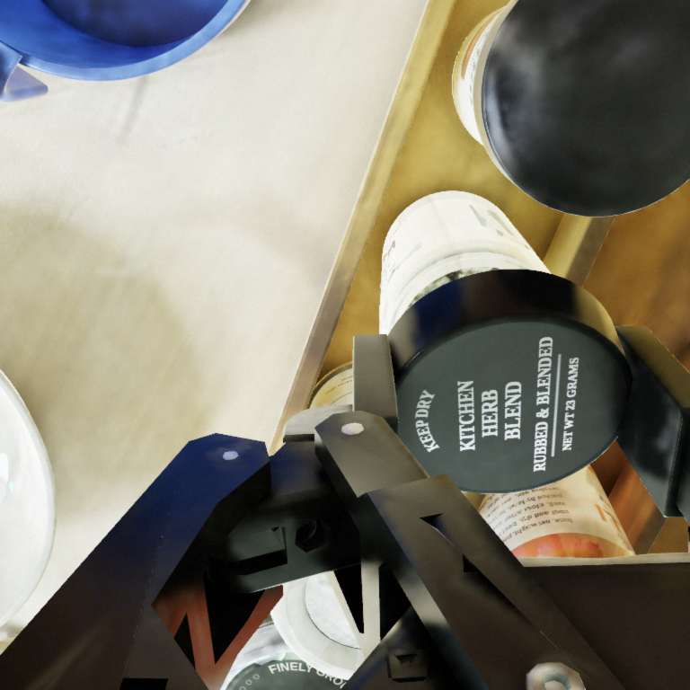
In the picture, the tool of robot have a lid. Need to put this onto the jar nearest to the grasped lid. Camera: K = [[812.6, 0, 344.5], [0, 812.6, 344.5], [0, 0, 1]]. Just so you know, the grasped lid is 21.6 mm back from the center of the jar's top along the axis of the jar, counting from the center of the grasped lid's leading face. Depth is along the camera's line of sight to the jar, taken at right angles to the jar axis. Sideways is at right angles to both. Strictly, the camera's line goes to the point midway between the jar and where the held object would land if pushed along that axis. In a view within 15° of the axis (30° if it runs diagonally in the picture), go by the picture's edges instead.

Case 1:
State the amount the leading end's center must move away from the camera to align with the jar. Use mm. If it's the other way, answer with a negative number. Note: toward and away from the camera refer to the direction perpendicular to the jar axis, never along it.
+3.3
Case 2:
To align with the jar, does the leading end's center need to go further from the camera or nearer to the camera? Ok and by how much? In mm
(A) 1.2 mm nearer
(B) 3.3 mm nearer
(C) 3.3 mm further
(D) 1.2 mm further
C
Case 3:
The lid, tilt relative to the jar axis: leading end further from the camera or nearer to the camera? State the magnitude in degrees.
Nearer, 20.7°
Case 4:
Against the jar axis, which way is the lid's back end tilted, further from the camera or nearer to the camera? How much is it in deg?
Further, 20.7°
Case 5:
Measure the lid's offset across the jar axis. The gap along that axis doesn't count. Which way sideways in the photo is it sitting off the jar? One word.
right
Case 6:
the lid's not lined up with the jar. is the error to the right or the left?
to the right
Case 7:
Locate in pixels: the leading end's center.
(496, 366)
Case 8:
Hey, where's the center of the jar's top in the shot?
(479, 350)
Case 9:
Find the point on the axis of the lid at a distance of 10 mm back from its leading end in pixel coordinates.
(504, 399)
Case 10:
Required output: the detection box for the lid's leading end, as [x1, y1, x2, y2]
[378, 268, 616, 448]
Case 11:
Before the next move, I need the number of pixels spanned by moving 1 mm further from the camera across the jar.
4.0
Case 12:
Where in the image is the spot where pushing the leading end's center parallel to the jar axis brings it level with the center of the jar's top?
(484, 334)
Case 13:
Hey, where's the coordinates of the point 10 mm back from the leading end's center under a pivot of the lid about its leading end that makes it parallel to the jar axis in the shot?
(502, 384)
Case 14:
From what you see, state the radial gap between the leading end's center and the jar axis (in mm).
4.0 mm
